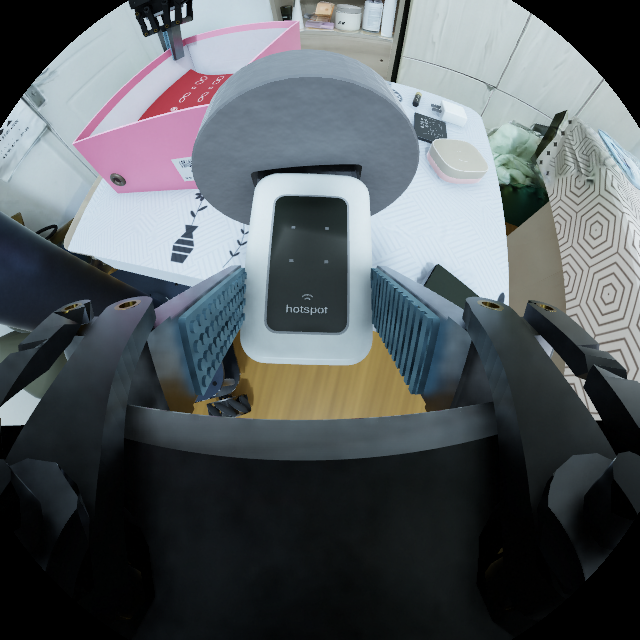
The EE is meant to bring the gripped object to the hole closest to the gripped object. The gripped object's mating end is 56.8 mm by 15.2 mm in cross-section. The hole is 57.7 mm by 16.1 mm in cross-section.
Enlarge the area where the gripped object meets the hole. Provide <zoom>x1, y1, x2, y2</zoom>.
<zoom>180, 140, 460, 420</zoom>
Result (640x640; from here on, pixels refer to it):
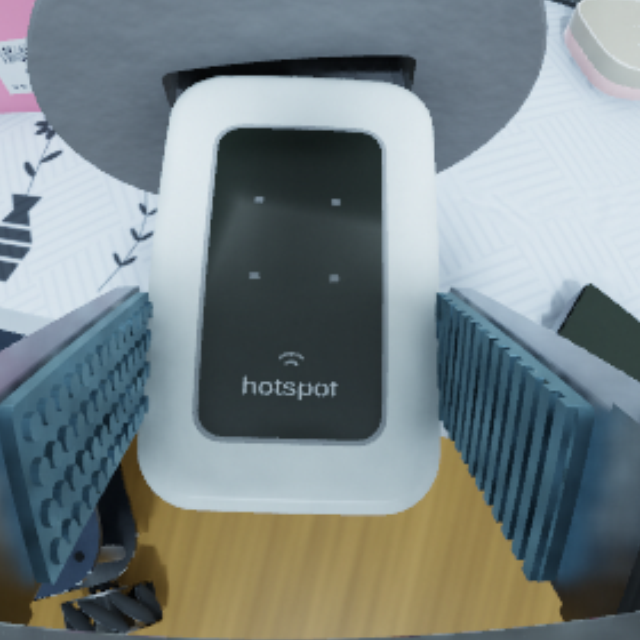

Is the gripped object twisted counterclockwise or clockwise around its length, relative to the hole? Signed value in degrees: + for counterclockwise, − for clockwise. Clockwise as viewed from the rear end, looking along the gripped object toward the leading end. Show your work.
Across its leading end, its midline runs from (204, 90) to (401, 97)
Matched to the hole, that would run from (204, 92) to (402, 94)
So it's rolled about 3° clockwise
=> -3

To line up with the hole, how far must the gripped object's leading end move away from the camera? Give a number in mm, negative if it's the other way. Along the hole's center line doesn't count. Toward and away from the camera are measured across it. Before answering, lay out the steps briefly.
Leading end at (302, 90), hole at (289, 83)
Gap along the axis ≈ 2.7 mm
Pushed straight in, it lands at (302, 82)
Its miss has a component of 0.7 px away from the camera
Scale that way ≈ 2.84 px/mm
Offset = 0.7 / 2.84 = 0.2 mm
=> -0.2

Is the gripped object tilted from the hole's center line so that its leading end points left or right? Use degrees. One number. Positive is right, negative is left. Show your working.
Leading end at (302, 90)
50 mm back along its center line: (293, 294)
If it were straight, that would be at (319, 285)
The difference has a component of 26.9 px left
At about 5.14 px/mm, that's 26.9 / 5.14 = 5.2 mm
Its rear end leans asin(5.2 / 50) = 6° that way, so its leading end points right
=> 6

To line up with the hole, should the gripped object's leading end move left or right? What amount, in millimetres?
left, 2.8 mm

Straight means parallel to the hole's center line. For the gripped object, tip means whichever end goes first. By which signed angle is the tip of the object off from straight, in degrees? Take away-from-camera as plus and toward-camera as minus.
-6°
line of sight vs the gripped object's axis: 53°
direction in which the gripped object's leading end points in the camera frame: [0.03, -0.99, 0.10]
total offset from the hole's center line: 2.8 mm
